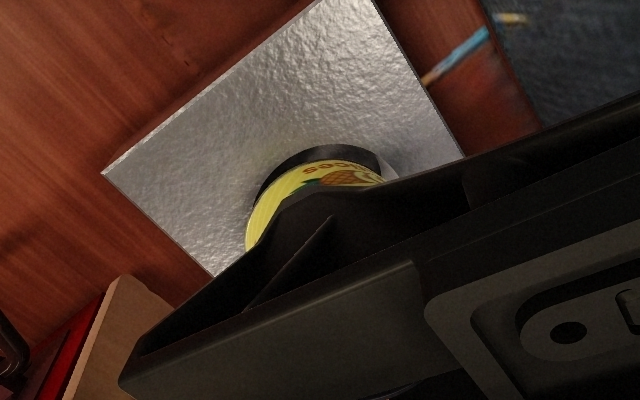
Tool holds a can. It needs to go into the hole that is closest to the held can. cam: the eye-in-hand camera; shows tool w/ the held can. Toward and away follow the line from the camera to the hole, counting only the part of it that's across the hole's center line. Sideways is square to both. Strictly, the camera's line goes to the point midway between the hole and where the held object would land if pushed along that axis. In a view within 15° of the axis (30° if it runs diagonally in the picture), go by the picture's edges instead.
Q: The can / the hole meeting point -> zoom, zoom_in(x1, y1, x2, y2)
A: zoom_in(180, 20, 470, 310)
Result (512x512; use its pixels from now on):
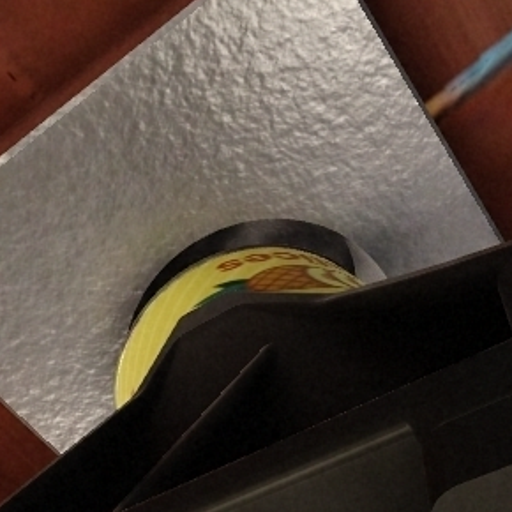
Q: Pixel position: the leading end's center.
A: (257, 383)
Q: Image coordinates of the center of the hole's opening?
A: (267, 354)
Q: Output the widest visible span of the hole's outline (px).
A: 283
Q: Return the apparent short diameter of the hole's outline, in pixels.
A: 247
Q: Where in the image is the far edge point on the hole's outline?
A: (317, 458)
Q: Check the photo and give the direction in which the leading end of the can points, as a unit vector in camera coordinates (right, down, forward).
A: [-0.28, -0.32, 0.91]
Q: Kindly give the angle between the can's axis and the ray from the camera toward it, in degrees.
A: 29
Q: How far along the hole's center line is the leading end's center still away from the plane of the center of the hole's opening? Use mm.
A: 8.2 mm
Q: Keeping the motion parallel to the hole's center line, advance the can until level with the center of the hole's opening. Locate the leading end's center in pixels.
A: (250, 367)
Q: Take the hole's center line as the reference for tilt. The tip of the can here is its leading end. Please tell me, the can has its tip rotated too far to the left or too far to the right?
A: Too far to the left.
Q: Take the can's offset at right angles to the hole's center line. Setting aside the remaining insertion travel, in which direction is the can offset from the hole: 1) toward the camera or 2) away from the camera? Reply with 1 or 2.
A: 2
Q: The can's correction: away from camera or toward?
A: Toward the camera.
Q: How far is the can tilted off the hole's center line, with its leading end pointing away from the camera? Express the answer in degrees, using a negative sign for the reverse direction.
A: +1
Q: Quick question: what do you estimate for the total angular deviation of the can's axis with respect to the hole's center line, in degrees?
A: 6
